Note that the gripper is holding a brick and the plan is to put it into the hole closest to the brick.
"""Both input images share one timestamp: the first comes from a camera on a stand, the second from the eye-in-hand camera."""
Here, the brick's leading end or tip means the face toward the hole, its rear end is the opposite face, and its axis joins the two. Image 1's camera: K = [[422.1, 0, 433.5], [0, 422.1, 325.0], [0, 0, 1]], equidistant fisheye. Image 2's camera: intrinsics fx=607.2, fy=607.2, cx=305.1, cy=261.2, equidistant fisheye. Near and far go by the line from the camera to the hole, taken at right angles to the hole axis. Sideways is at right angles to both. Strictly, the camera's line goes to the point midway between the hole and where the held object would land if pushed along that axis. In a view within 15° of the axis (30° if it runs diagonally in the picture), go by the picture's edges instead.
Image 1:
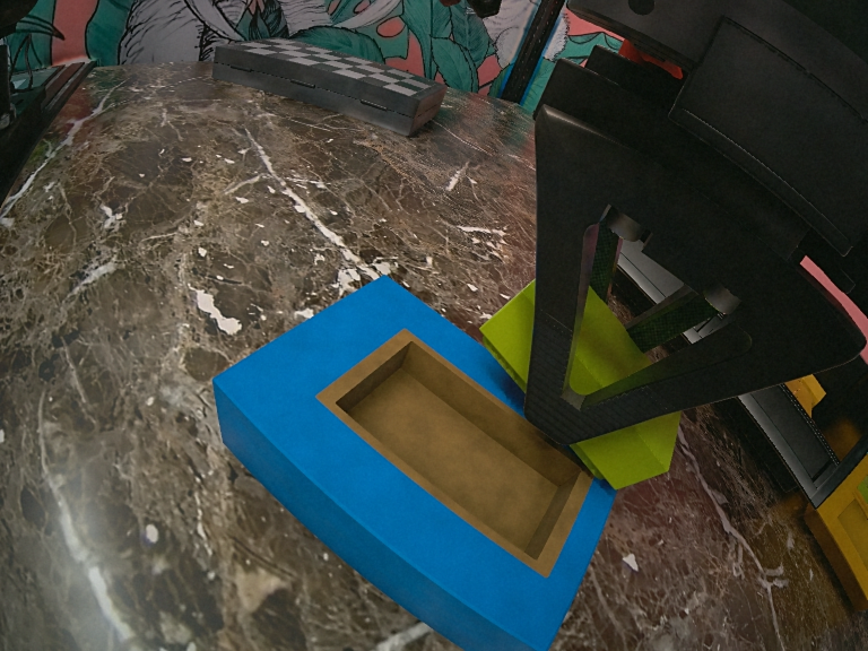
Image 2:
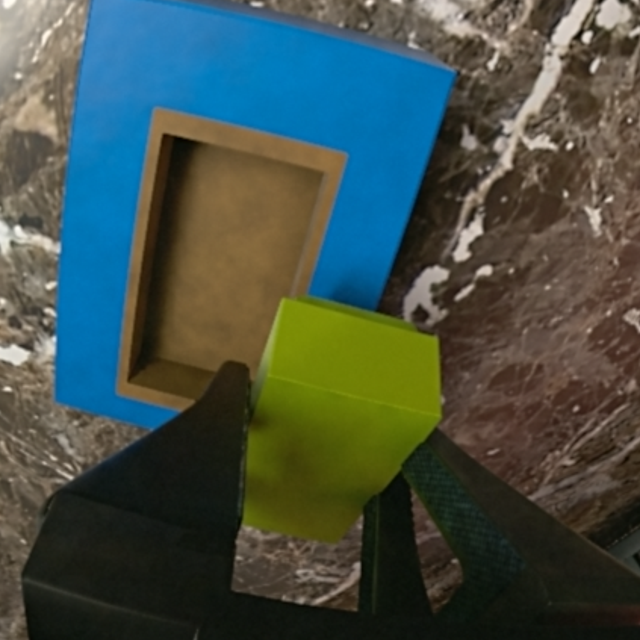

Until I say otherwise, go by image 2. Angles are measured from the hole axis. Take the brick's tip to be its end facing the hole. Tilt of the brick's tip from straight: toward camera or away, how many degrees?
Toward, 15.6°
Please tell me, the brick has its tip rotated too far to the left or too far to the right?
Too far to the right.
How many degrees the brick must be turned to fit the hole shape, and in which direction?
1.6° counterclockwise
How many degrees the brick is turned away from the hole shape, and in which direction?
1.6° clockwise
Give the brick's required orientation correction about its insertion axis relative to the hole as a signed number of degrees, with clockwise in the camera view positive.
-1.6°
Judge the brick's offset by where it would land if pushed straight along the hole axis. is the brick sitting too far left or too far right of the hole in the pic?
too far right
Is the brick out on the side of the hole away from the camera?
Yes
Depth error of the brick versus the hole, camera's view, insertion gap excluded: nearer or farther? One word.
farther
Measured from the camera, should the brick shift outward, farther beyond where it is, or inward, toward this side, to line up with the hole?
Inward
